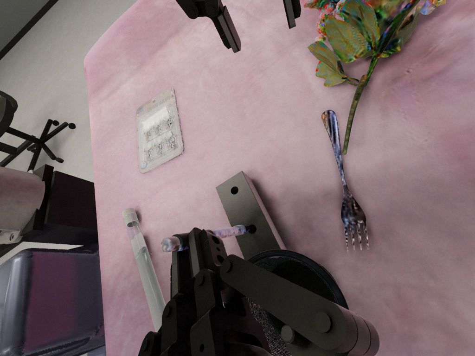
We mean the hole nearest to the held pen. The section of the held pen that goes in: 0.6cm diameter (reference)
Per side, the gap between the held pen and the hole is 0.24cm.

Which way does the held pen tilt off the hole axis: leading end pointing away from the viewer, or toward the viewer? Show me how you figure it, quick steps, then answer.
Leading end at (247, 228)
50 mm back along its center line: (230, 231)
If it were straight, that would be at (228, 221)
The difference has a component of 4.4 px toward the viewer
At about 0.91 px/mm, that's 4.4 / 0.91 = 4.8 mm
Its rear end leans asin(4.8 / 50) = 6° that way, so its leading end points away from the viewer
Final answer: away
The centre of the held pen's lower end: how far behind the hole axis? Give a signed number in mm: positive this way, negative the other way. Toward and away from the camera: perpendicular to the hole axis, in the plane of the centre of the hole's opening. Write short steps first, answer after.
Leading end at (247, 228), hole at (252, 229)
Gap along the axis ≈ 1.9 mm
Pushed straight in, it lands at (248, 228)
Its miss has a component of 3.6 px away from the viewer
Scale that way ≈ 0.79 px/mm
Offset = 3.6 / 0.79 = 4.6 mm
Final answer: 4.6
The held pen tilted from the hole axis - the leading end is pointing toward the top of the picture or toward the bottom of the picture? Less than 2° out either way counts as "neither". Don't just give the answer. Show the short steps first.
Leading end at (247, 228)
50 mm back along its center line: (230, 231)
If it were straight, that would be at (228, 221)
The difference has a component of 9.3 px toward the bottom of the picture
At about 1.05 px/mm, that's 9.3 / 1.05 = 8.9 mm
Its rear end leans asin(8.9 / 50) = 10° that way, so its leading end points toward the top of the picture
Final answer: up
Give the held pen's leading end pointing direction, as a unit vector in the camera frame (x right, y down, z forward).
[0.39, 0.14, 0.91]
